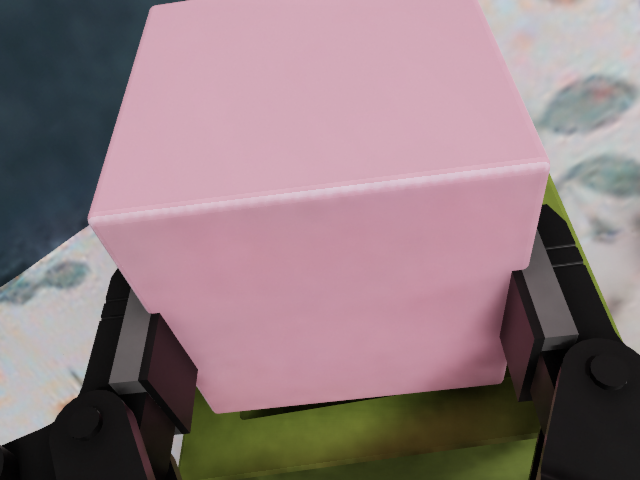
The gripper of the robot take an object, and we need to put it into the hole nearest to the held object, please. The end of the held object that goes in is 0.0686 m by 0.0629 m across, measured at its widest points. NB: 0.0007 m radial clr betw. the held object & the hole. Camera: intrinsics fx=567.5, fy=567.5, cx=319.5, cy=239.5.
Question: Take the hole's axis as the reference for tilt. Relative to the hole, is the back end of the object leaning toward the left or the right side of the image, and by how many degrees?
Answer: Toward the right side, 8 degrees

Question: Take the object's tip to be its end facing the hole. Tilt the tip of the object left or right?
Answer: Right

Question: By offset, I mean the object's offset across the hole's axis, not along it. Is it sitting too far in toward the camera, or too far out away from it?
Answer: Too far in toward the camera

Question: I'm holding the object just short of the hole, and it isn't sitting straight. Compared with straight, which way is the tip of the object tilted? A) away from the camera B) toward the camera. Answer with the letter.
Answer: A

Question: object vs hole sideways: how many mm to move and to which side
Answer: 4 mm, right

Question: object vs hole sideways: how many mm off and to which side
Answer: 4 mm, left
